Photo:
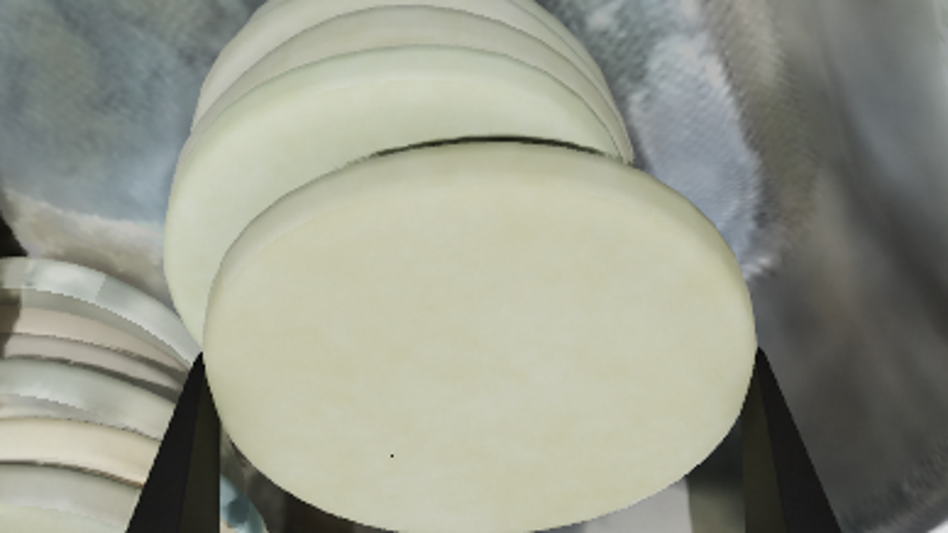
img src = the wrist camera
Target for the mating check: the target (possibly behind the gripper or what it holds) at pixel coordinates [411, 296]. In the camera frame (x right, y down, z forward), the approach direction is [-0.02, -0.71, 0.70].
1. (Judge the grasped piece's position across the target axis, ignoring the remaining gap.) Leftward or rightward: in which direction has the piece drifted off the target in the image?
Rightward
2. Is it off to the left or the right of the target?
right
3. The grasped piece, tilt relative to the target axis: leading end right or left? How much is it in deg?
left, 0.8°
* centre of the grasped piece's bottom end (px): [481, 351]
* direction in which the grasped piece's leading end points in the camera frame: [-0.03, -0.71, 0.70]
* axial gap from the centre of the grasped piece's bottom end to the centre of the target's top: 11 mm
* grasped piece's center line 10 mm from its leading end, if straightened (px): [481, 402]
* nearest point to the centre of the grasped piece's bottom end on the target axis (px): [406, 348]
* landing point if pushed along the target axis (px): [481, 299]
